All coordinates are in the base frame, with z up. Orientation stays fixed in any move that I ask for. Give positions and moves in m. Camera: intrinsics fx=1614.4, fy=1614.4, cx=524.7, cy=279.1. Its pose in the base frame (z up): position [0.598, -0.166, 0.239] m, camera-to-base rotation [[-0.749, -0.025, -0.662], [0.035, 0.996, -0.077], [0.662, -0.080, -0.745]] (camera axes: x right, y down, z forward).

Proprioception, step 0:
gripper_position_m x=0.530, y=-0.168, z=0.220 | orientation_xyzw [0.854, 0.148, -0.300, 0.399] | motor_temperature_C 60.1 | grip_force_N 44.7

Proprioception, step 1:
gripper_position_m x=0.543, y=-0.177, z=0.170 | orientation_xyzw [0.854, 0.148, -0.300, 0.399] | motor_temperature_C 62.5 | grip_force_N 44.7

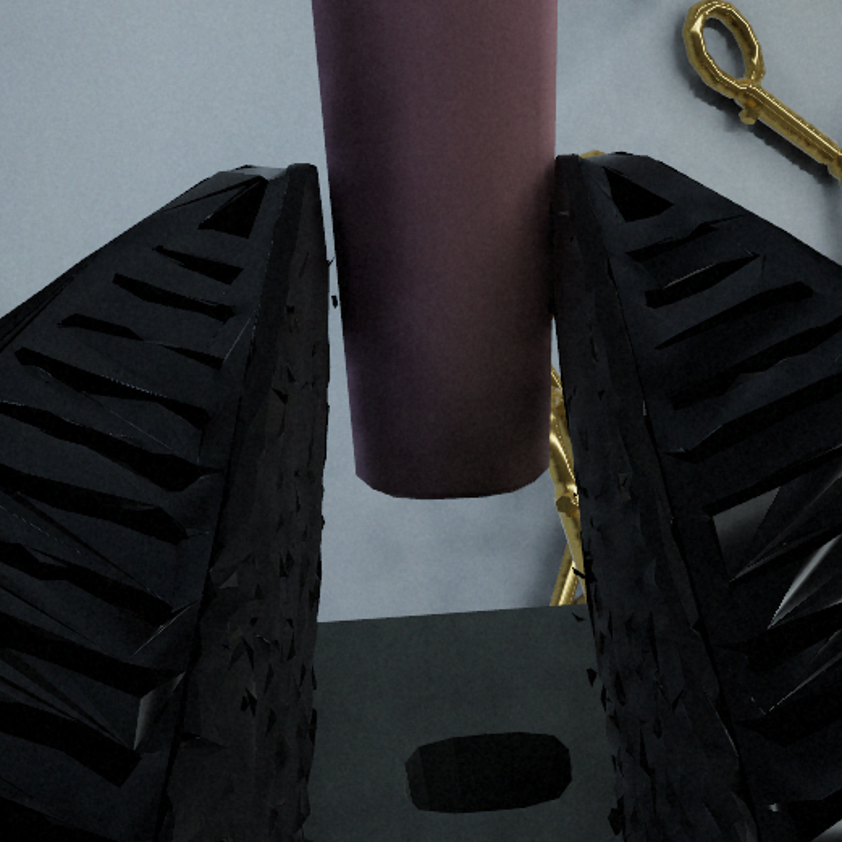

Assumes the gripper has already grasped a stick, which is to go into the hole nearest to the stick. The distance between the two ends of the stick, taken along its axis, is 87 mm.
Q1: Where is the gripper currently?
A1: x=0.543, y=-0.177, z=0.170

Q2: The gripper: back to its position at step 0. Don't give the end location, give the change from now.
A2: x=-0.013, y=0.009, z=0.050

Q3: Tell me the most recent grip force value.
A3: 44.7 N
